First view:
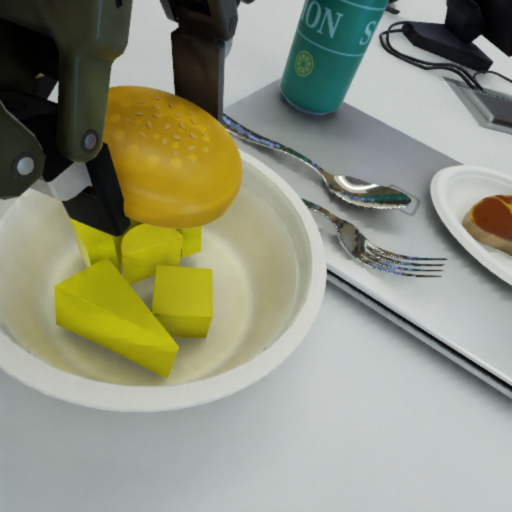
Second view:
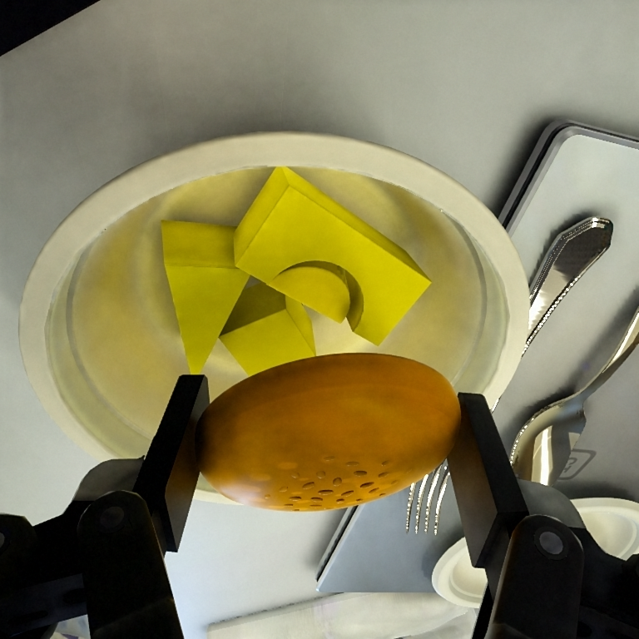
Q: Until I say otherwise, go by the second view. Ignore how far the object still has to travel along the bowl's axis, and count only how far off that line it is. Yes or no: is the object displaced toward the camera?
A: Yes
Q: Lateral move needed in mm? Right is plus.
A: -10 mm
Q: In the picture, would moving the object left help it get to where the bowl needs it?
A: Yes
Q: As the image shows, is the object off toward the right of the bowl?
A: Yes
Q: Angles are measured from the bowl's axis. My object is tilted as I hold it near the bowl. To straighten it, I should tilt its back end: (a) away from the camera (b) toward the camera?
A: b
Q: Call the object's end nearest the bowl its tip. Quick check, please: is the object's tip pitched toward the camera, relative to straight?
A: Yes
